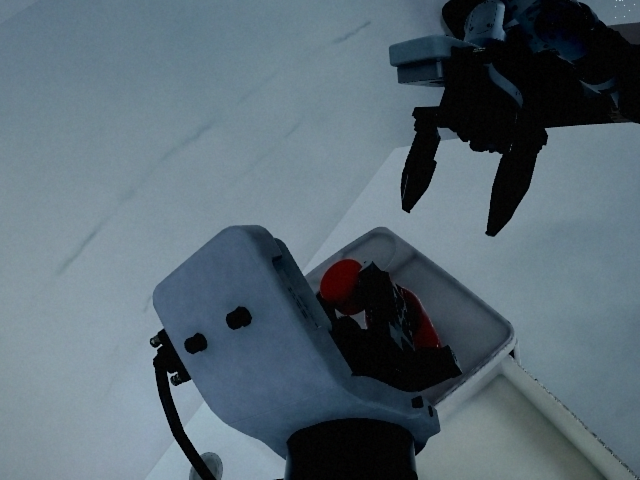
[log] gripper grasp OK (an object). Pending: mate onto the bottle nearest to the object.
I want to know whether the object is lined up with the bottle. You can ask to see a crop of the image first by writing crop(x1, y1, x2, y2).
crop(290, 250, 400, 360)
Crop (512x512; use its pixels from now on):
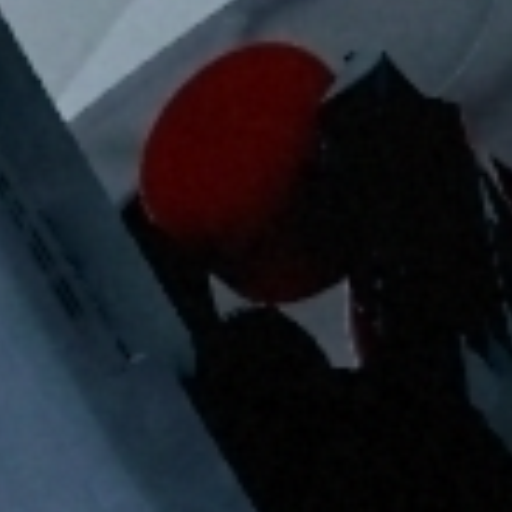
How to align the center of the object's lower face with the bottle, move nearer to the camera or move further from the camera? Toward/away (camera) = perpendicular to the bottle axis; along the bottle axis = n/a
further
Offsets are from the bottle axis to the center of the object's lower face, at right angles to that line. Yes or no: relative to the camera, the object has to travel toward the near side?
No
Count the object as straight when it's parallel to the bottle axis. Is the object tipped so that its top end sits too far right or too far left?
left
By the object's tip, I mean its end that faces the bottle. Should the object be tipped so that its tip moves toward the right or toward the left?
Its tip should move toward the left.
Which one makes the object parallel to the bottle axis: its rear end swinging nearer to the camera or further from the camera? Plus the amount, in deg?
2 deg further
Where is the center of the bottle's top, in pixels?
(388, 157)
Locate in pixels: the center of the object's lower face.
(307, 208)
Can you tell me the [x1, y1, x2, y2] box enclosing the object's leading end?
[216, 115, 405, 306]
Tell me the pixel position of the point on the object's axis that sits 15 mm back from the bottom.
(247, 150)
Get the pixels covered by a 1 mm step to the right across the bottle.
7.1
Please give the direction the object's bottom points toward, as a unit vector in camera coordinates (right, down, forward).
[0.60, 0.61, 0.52]
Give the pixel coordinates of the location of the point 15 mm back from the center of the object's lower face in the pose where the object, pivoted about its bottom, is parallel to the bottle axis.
(257, 138)
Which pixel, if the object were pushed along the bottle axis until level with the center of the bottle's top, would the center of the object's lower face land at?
(320, 226)
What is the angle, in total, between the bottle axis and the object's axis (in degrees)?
8
